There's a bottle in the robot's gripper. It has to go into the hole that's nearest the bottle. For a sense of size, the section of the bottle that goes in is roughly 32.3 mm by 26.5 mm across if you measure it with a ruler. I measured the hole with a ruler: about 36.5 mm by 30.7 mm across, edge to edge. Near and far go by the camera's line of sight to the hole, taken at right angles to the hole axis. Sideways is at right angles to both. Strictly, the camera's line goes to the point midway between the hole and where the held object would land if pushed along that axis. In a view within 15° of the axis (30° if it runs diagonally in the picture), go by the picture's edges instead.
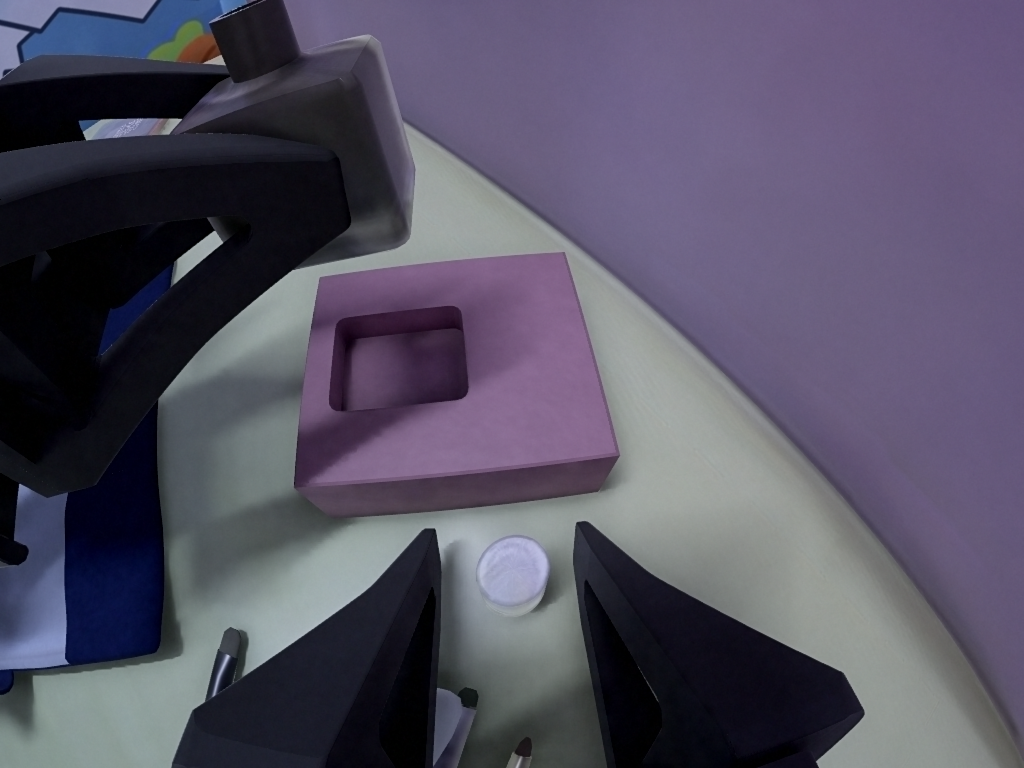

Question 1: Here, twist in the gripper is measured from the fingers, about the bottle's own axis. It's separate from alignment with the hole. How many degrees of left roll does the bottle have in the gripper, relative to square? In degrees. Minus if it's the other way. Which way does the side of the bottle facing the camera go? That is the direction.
12
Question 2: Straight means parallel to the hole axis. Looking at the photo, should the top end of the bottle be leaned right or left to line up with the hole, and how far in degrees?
Right, 4°
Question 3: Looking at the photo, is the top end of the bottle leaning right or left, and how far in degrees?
Left, 4°
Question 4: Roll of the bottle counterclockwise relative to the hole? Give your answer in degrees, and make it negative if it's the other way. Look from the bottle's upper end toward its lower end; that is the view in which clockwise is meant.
-1
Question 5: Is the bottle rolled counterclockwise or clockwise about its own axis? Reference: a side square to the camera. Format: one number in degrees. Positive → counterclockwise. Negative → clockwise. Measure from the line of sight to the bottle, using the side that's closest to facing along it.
-23
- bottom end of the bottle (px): (333, 220)
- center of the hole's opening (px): (396, 355)
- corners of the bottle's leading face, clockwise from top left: (276, 198), (417, 167), (412, 252), (244, 285)
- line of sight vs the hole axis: 37°
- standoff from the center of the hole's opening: 46.5 mm
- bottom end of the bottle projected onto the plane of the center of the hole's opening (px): (381, 358)
